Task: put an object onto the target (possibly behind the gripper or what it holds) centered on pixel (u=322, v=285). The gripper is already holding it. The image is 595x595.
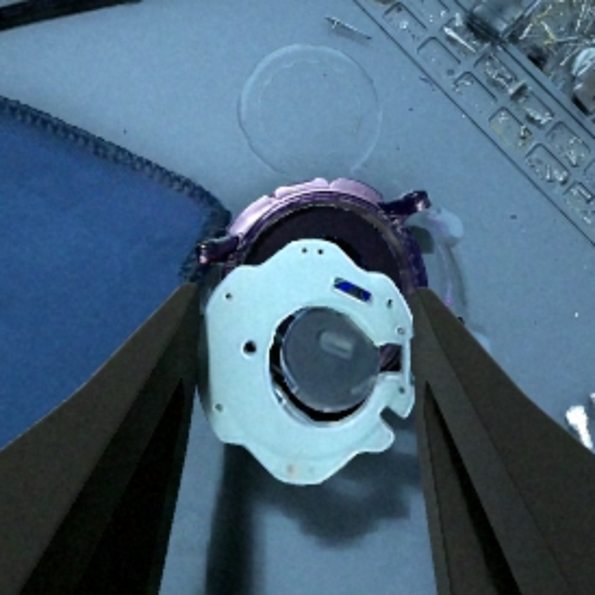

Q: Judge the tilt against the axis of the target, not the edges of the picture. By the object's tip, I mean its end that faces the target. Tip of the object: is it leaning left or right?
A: Right.
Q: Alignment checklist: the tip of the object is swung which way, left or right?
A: right
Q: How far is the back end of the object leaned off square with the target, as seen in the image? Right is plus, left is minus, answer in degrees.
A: -9°
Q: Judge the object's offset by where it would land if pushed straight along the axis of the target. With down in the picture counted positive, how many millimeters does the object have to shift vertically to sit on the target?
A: -11.4 mm
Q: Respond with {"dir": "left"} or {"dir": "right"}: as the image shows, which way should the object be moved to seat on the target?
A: {"dir": "right"}
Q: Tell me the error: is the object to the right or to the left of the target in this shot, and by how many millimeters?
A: To the left, 7.4 millimeters
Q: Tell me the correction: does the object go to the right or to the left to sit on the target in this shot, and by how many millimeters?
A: To the right, 7.4 millimeters
